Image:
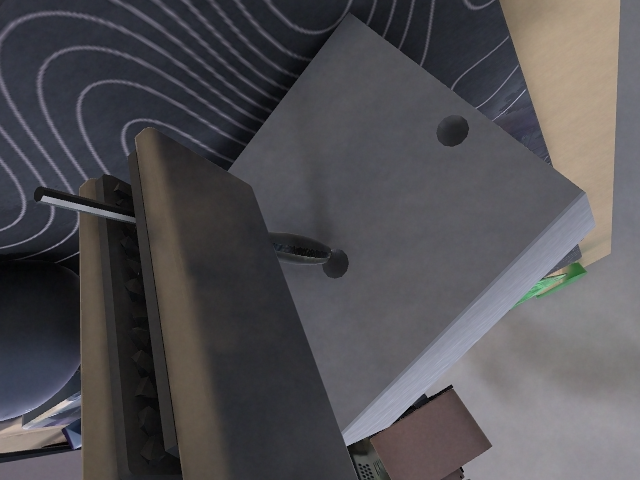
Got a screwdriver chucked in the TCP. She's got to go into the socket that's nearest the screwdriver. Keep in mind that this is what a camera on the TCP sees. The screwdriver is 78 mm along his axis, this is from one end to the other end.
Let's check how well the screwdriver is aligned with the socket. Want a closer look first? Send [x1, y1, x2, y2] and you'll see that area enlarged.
[220, 200, 340, 320]
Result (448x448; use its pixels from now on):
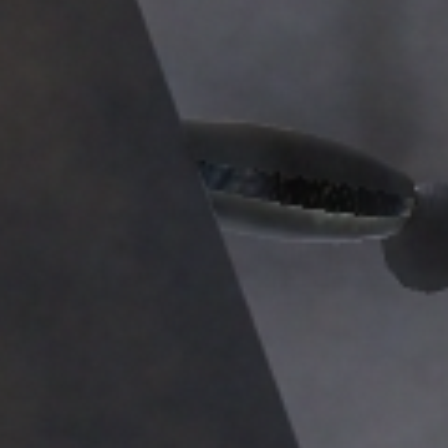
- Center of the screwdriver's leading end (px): [386, 201]
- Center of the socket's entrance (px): [430, 237]
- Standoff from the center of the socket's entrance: 1.8 mm
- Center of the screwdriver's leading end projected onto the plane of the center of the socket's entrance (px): [399, 204]
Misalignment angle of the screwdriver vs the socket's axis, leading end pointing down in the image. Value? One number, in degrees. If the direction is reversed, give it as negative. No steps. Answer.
-1
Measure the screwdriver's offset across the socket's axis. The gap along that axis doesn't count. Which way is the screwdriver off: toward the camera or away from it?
Away from the camera, 3.0 mm.
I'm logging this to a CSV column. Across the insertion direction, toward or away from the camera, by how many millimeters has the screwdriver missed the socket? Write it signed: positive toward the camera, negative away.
-3.0
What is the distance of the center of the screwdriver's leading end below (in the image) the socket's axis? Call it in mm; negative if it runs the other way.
-1.8
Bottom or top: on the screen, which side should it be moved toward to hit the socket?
bottom
